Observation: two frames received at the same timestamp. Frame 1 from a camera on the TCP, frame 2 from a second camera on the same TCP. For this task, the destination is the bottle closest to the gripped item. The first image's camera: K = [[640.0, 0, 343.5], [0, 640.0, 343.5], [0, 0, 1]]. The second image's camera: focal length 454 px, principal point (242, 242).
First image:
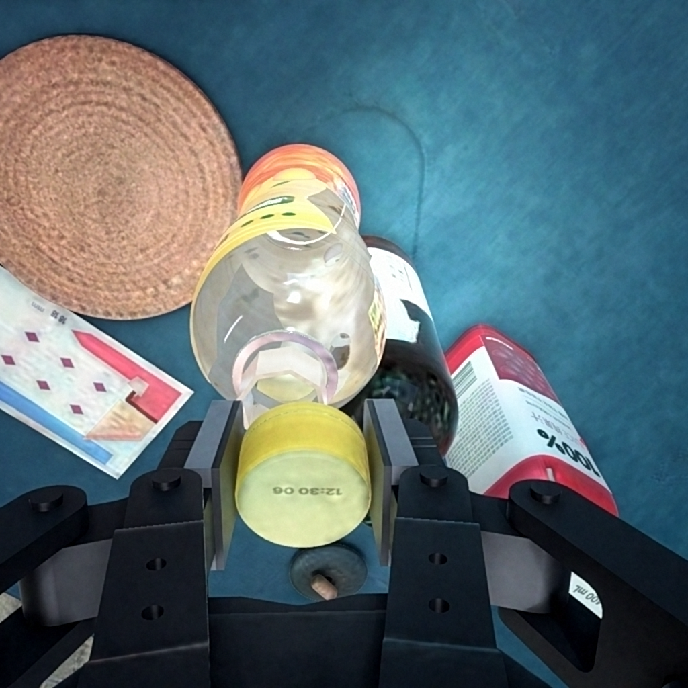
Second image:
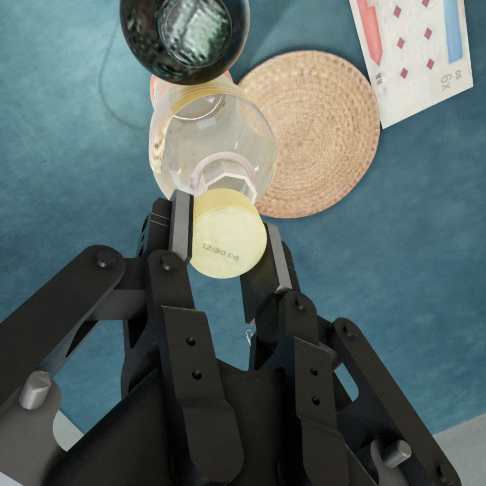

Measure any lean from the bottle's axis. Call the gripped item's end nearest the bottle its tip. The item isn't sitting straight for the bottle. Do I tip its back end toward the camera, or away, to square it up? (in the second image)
Away
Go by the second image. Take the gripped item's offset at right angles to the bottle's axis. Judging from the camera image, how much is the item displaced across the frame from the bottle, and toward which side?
6.6 mm toward the left
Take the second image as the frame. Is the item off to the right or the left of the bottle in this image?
The left
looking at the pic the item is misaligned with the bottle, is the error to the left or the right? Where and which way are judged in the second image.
to the left
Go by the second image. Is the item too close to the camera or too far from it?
Too close
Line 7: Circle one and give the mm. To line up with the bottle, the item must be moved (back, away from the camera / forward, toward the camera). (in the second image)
Back, away from the camera, 2.3 mm
